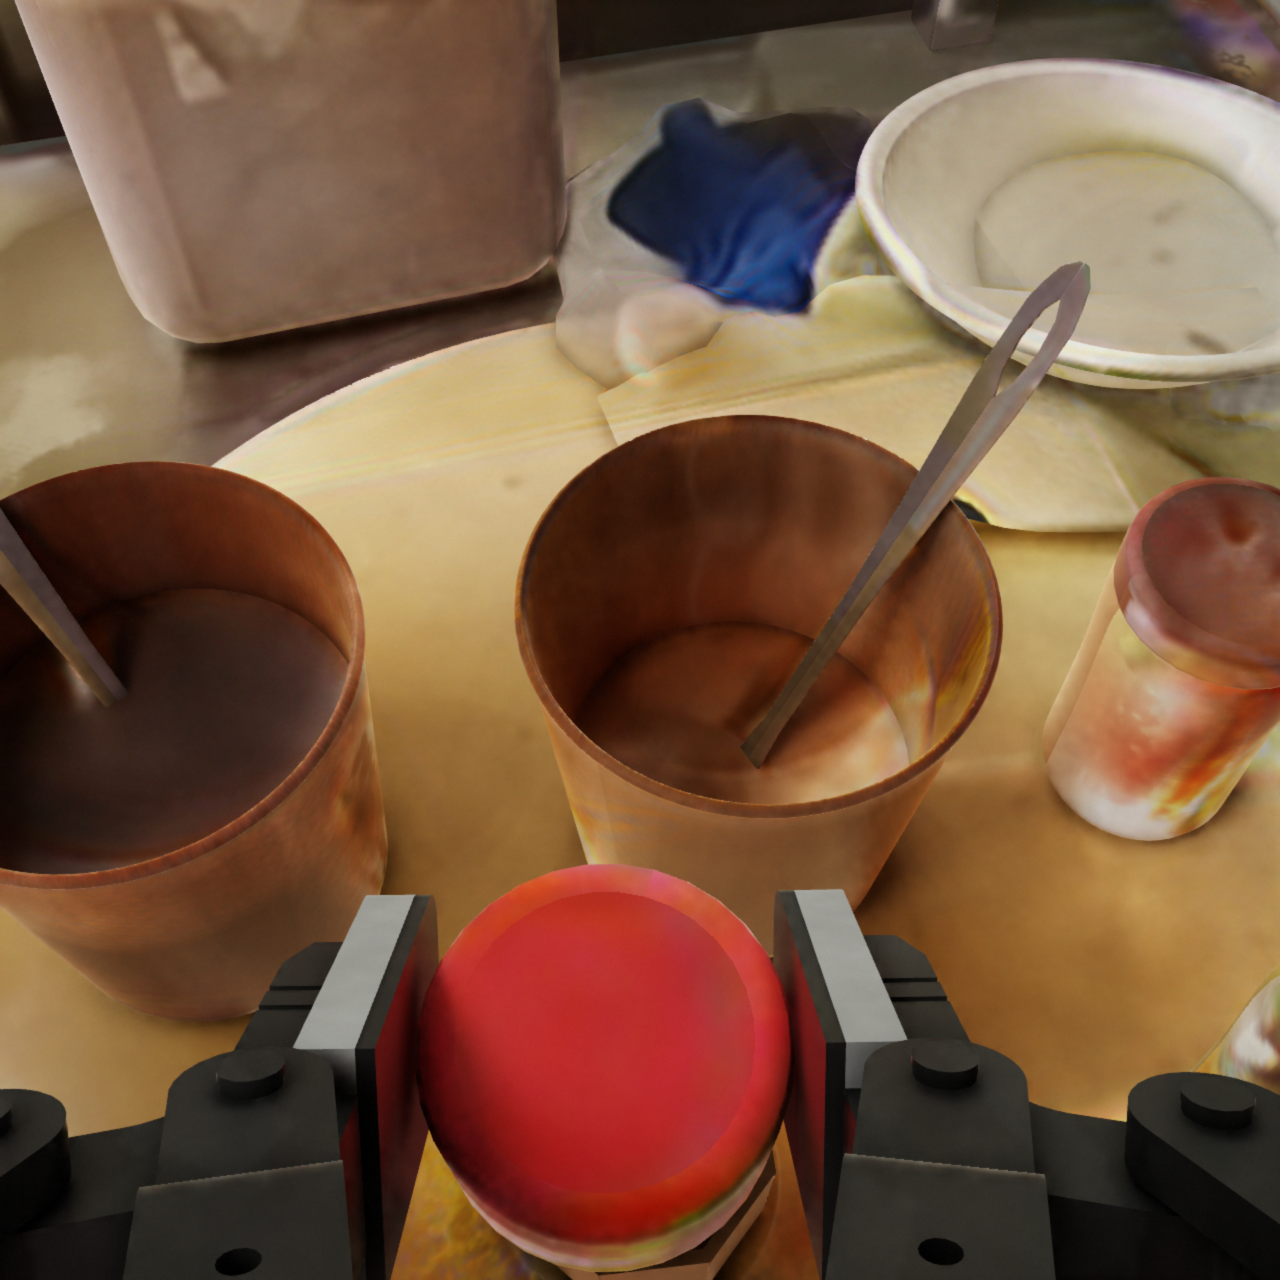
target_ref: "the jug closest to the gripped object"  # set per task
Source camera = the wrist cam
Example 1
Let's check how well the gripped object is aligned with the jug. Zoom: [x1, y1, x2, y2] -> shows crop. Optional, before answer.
[260, 670, 870, 1280]
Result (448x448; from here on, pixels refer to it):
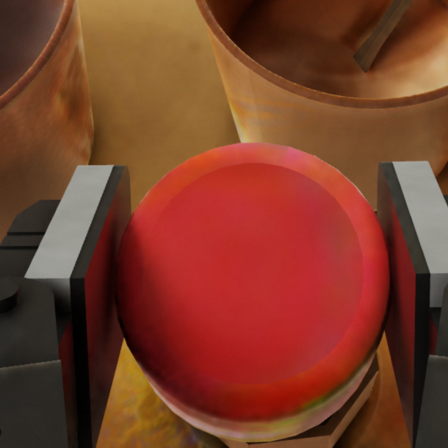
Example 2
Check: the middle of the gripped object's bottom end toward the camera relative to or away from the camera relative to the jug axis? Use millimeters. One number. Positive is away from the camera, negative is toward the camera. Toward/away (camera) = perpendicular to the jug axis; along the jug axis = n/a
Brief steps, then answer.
Bottom at x=255, y=308, jug at x=279, y=339
Gap along the axis ≈ 7.7 mm
Pushed straight on, it lands at x=256, y=324
Its miss has a component of 15.8 px away from the camera
Scale that way ≈ 6.81 px/mm
Offset = 15.8 / 6.81 = 2.3 mm
So: 2.3
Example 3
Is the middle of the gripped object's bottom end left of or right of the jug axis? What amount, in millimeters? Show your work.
Bottom at x=255, y=308, jug at x=279, y=339
Gap along the axis ≈ 7.7 mm
Pushed straight on, it lands at x=256, y=324
Its miss has a component of 22.4 px left
Scale that way ≈ 6.74 px/mm
Offset = 22.4 / 6.74 = 3.3 mm
So: left, 3.3 mm
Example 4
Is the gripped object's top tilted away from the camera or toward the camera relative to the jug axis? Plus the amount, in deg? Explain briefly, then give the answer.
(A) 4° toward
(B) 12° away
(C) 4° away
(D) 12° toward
Bottom at x=255, y=308
20 mm back along its center line: x=253, y=271
If it were straight, that would be at x=253, y=260
The difference has a component of 11.0 px toward the camera
At about 7.67 px/mm, that's 11.0 / 7.67 = 1.4 mm
Its top leans asin(1.4 / 20) = 4° that way, so its bottom points away from the camera
So: A
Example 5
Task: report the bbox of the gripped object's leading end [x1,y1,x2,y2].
[130, 188, 379, 442]
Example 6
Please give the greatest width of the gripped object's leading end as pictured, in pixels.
255 px
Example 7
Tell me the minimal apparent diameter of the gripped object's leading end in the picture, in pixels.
248 px
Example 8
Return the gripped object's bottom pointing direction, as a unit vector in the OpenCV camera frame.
[-0.01, 0.50, 0.87]
